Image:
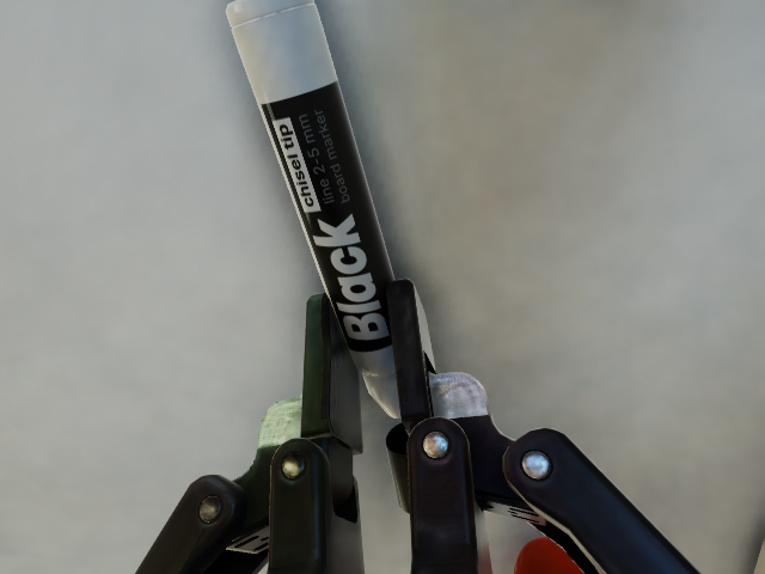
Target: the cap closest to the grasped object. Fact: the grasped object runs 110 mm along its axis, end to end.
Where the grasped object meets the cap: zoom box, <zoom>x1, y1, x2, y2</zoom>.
<zoom>310, 260, 590, 540</zoom>
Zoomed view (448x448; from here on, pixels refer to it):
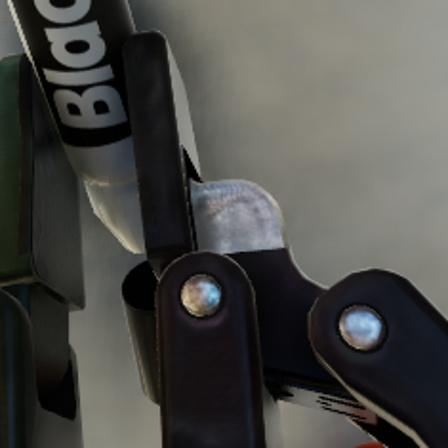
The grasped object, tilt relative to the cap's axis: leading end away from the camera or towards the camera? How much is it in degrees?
3 degrees away
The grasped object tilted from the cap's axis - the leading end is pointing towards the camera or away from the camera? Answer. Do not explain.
away
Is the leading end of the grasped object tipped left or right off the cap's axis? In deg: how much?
2 degrees right
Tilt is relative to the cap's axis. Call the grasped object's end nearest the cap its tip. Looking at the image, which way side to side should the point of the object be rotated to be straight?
Left
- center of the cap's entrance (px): [159, 282]
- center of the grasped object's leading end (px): [144, 237]
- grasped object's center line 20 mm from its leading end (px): [117, 152]
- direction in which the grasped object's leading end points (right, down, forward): [0.26, 0.85, 0.45]
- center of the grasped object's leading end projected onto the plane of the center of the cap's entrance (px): [158, 283]
